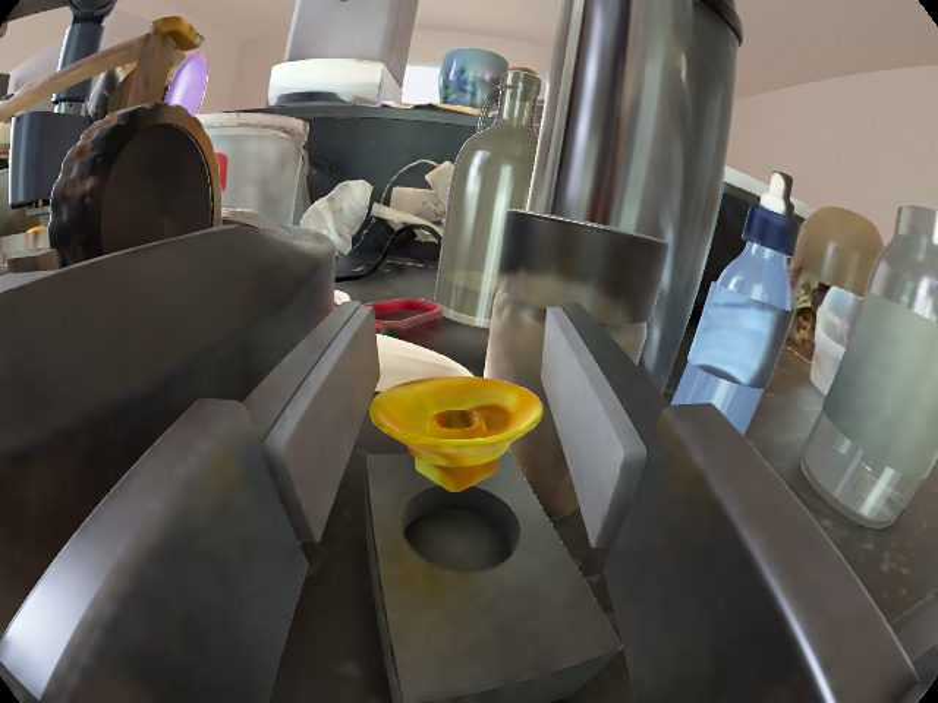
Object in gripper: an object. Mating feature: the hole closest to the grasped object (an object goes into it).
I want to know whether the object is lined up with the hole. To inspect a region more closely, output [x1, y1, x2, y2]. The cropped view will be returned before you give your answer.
[310, 280, 580, 550]
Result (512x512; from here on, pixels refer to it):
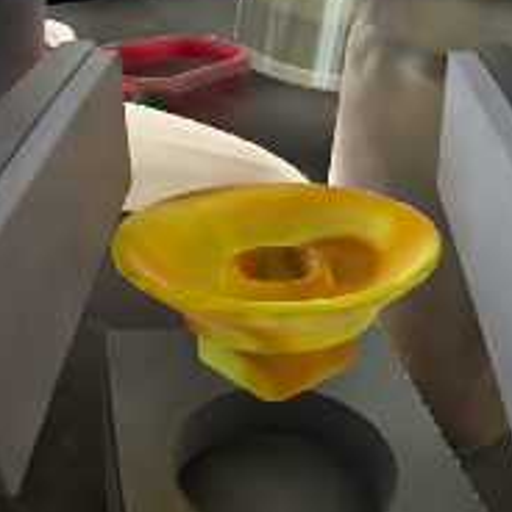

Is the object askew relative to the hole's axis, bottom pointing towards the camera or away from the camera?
Towards

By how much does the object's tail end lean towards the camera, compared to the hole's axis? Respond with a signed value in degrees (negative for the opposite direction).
-7

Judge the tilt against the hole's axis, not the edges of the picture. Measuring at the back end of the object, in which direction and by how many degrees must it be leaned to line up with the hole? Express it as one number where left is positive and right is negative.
-9°

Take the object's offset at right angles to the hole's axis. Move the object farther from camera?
No

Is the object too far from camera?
Yes

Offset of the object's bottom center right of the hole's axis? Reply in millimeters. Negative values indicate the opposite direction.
-3.4

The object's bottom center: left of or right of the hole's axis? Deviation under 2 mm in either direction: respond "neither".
Left
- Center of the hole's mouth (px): [286, 461]
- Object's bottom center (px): [277, 359]
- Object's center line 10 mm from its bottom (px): [276, 287]
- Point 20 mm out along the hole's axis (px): [309, 345]
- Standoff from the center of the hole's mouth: 14.2 mm
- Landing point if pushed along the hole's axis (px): [263, 438]
